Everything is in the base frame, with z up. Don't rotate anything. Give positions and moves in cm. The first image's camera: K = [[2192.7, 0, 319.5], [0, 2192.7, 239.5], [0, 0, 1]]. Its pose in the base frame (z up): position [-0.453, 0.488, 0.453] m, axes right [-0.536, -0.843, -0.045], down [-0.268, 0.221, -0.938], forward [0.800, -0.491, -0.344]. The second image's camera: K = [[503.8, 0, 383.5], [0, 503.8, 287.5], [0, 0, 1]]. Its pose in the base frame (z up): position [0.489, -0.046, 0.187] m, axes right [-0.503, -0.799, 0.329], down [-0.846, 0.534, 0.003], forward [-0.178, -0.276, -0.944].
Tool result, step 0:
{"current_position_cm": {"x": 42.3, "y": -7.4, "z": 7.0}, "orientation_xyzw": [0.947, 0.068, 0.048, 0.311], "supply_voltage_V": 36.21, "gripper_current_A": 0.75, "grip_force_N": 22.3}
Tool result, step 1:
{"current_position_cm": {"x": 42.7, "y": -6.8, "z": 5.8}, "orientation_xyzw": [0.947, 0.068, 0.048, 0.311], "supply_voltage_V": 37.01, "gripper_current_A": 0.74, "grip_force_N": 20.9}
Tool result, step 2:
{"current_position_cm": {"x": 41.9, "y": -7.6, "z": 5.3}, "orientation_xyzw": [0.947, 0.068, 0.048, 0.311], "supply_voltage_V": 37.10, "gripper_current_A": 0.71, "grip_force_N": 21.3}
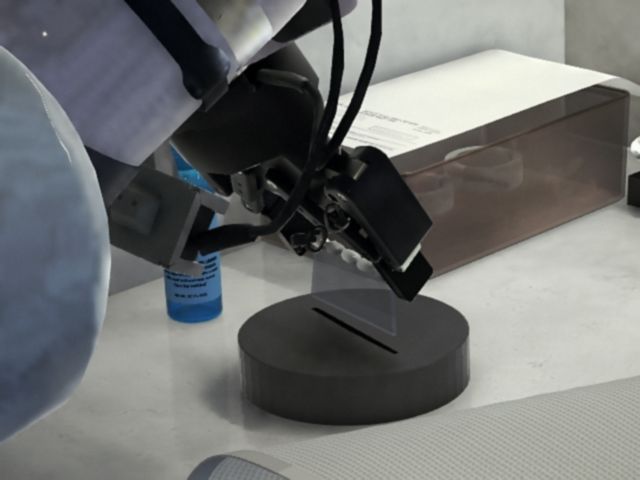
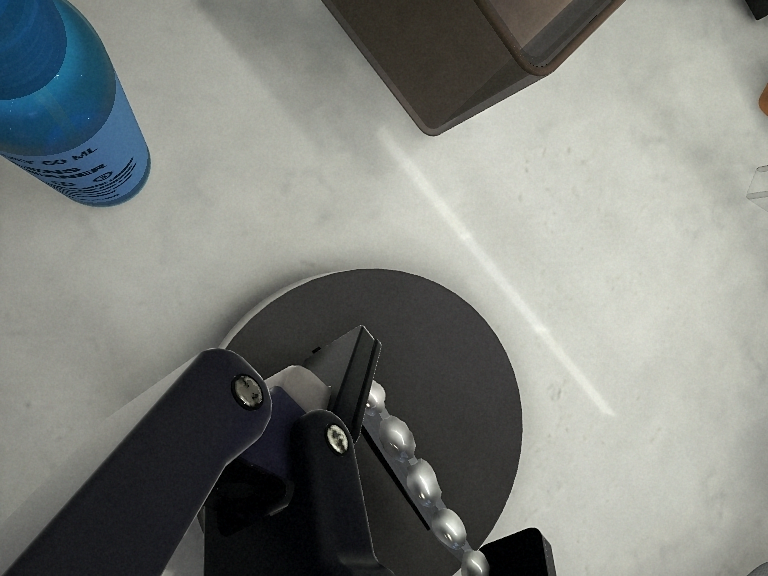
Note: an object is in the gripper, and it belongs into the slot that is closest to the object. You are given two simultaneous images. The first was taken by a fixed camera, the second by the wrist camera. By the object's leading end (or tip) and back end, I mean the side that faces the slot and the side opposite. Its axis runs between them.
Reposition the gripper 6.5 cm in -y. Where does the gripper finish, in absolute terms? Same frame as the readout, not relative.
{"x": 41.9, "y": -14.1, "z": 5.3}
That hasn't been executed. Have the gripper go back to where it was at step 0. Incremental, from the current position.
{"x": 0.4, "y": 0.2, "z": 1.7}
